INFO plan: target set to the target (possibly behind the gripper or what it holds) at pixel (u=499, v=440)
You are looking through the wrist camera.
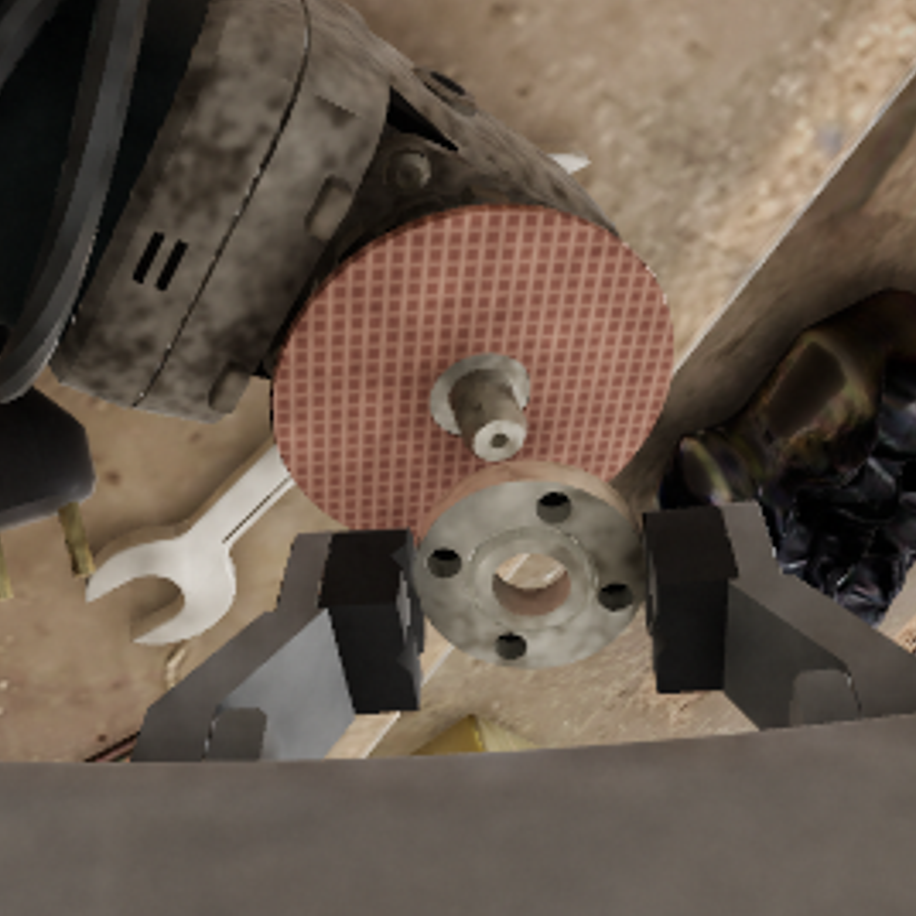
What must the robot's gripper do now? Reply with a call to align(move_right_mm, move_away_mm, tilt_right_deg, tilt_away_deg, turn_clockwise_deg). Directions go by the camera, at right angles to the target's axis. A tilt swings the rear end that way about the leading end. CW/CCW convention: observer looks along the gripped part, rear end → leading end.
align(2.1, -1.7, 12, 15, 0)
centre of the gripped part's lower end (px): (530, 558)
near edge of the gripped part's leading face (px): (498, 463)
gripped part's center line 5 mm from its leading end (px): (531, 580)
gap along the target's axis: 21.7 mm
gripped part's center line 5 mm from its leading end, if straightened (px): (541, 585)
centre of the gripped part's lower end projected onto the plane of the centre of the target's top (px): (489, 454)
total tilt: 19.1 degrees
